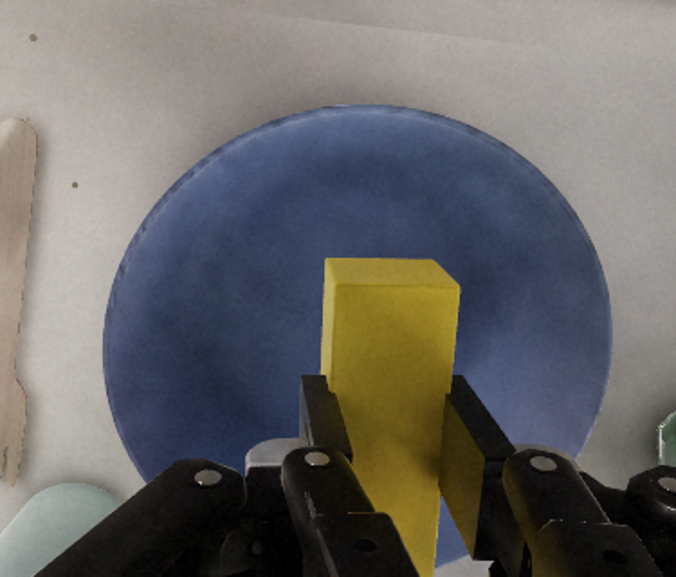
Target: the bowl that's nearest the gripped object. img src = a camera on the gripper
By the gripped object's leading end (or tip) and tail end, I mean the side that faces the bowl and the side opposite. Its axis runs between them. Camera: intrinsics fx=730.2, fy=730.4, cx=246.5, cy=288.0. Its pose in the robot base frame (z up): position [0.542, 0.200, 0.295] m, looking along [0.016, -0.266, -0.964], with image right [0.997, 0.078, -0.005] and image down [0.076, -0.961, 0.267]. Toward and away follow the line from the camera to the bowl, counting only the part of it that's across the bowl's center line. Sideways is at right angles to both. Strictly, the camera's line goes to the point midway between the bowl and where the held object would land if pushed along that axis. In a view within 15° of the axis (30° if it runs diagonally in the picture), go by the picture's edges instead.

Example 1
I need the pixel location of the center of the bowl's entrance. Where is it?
(354, 365)

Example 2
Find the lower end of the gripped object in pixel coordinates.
(370, 413)

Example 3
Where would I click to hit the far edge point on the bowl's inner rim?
(428, 564)

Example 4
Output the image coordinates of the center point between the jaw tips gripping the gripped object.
(378, 417)

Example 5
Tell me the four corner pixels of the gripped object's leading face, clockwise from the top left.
(325, 256), (434, 258), (410, 553), (312, 551)

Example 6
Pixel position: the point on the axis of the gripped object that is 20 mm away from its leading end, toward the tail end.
(382, 452)

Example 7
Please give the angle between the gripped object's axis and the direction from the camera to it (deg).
26°

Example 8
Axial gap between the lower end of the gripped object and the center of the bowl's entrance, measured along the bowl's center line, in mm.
60.5 mm

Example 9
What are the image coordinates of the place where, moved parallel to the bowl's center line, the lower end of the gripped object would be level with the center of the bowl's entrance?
(341, 334)

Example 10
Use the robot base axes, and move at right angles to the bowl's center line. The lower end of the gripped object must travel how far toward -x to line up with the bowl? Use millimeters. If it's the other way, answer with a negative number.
-5.6

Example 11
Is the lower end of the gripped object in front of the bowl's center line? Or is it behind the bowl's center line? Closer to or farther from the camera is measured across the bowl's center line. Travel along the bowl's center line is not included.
in front

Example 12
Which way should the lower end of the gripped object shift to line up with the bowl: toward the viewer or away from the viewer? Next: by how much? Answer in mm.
away, 11.7 mm

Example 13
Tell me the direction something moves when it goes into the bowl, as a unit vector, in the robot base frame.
[0.00, 0.00, -1.00]

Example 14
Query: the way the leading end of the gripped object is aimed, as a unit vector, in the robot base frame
[0.02, 0.00, -1.00]

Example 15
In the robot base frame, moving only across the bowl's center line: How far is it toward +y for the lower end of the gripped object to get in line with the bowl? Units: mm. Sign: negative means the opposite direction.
-10.3

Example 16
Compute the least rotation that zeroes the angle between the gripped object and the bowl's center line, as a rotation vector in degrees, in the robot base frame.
[0, 1, 0]
